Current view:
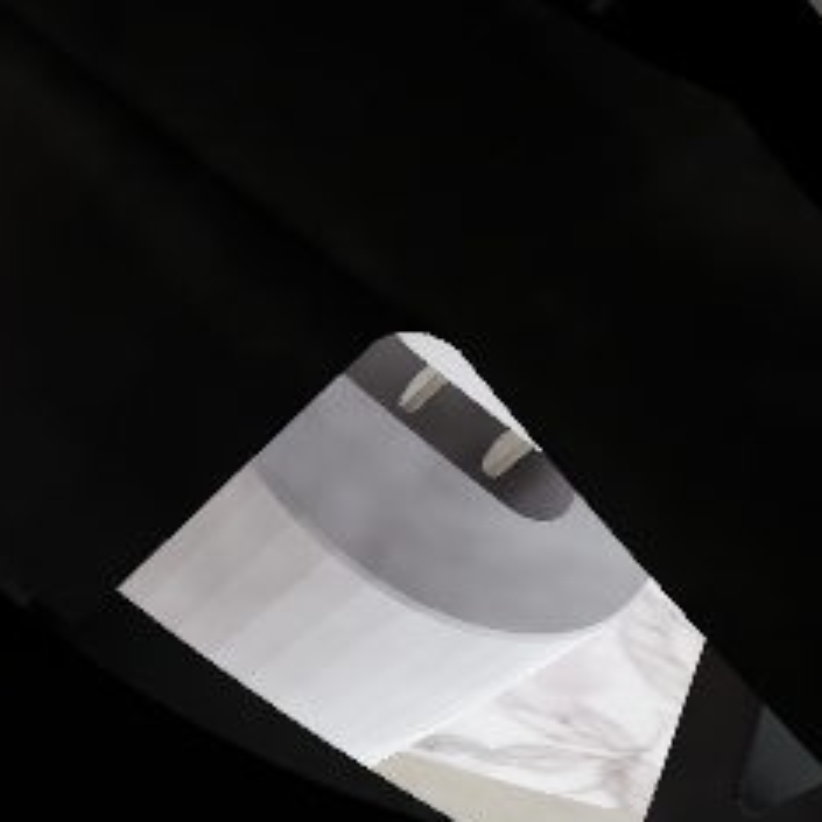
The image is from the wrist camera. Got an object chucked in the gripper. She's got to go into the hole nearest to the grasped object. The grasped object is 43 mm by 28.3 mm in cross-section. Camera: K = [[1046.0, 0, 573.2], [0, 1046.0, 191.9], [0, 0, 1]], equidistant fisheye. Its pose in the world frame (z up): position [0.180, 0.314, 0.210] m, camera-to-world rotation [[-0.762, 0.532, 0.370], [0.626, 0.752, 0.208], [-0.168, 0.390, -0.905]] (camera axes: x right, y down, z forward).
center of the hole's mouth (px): [454, 369]
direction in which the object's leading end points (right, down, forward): [-0.66, 0.65, 0.38]
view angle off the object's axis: 53.2°
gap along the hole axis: 2.8 mm
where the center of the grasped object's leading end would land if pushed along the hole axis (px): [432, 448]
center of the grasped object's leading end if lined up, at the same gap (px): [467, 357]
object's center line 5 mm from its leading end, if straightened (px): [471, 413]

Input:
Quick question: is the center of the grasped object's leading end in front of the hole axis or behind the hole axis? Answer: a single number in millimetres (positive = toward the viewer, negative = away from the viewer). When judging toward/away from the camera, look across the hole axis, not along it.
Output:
14.8

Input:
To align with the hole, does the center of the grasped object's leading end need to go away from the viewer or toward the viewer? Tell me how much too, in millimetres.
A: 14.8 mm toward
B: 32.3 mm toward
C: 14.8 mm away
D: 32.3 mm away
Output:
C

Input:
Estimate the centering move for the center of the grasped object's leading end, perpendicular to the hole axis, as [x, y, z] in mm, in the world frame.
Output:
[0.3, -1.8, -15.6]

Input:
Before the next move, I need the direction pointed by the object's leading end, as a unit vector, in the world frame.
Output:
[0.99, 0.16, 0.02]

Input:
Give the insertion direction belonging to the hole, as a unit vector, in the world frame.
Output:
[0.99, 0.16, 0.00]

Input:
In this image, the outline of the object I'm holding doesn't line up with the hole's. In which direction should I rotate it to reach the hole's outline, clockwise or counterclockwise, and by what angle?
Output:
Clockwise, 2.4°.

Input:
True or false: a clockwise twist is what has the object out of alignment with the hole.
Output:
False

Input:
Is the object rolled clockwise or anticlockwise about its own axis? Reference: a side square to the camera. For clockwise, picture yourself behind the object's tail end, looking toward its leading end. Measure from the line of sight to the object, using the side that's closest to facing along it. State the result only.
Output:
anticlockwise

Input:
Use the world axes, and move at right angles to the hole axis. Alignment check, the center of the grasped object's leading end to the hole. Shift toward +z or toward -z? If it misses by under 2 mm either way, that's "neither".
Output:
-z

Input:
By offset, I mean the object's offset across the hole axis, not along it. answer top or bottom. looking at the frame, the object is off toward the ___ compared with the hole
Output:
bottom
